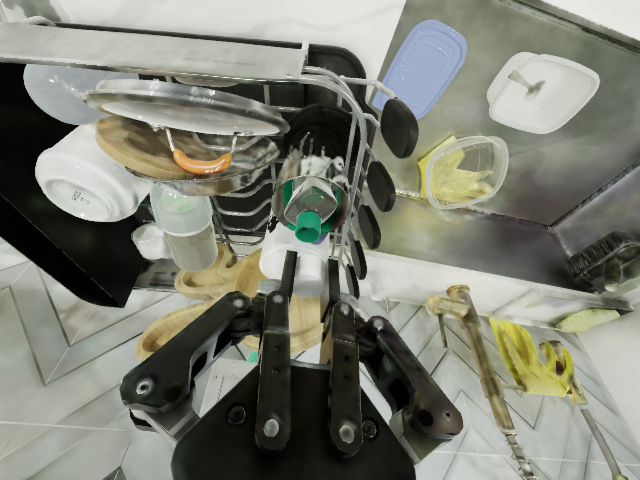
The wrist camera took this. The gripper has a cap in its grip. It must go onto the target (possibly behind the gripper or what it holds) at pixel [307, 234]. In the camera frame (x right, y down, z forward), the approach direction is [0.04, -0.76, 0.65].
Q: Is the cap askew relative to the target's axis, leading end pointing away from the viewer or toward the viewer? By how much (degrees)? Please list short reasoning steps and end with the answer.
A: Leading end at [307, 266]
10 mm back along its center line: [307, 277]
If it were straight, that would be at [306, 279]
The difference has a component of 1.5 px toward the viewer
At about 0.81 px/mm, that's 1.5 / 0.81 = 1.9 mm
Its rear end leans asin(1.9 / 10) = 11° that way, so its leading end points away from the viewer
So: 11° away
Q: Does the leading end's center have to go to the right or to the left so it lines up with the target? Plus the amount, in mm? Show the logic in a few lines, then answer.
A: Leading end at [307, 266], target at [307, 234]
Gap along the axis ≈ 34.7 mm
Pushed straight on, it lands at [311, 229]
Its miss has a component of 2.9 px to the right
Scale that way ≈ 1.28 px/mm
Offset = 2.9 / 1.28 = 2.3 mm
So: 2.3 mm left
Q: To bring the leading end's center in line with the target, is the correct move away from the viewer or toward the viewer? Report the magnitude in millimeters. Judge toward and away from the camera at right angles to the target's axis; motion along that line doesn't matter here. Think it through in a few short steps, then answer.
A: Leading end at [307, 266], target at [307, 234]
Gap along the axis ≈ 34.7 mm
Pushed straight on, it lands at [311, 229]
Its miss has a component of 5.1 px toward the viewer
Scale that way ≈ 0.86 px/mm
Offset = 5.1 / 0.86 = 5.9 mm
So: 5.9 mm away
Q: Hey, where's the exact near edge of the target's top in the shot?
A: [308, 225]
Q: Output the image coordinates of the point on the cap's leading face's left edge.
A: [290, 265]
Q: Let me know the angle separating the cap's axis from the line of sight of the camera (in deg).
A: 45
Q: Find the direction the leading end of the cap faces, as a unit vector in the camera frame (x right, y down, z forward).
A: [-0.01, -0.63, 0.78]
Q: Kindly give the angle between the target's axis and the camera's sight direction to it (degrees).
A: 48
